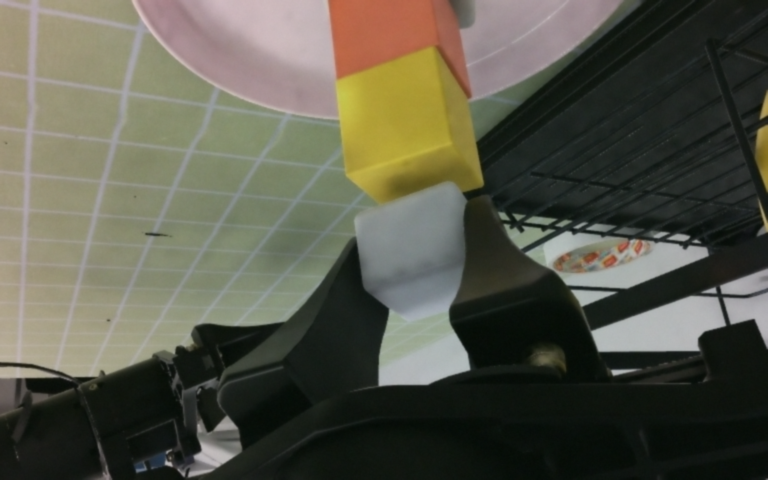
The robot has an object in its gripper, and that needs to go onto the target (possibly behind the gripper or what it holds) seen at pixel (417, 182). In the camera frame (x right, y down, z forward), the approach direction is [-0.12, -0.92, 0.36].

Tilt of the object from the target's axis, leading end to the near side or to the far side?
Far side

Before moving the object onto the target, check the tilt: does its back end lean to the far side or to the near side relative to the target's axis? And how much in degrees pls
Near side, 6°

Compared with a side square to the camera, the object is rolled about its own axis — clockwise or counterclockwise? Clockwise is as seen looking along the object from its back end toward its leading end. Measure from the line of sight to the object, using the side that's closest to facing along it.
Counterclockwise

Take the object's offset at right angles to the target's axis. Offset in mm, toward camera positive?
-6.0 mm

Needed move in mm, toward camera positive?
6.0 mm
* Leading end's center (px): [421, 217]
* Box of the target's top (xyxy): [344, 143, 485, 214]
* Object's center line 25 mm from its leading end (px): [434, 289]
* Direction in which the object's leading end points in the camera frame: [-0.14, -0.87, 0.47]
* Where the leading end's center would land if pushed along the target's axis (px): [417, 190]
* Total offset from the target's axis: 6.1 mm
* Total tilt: 7°
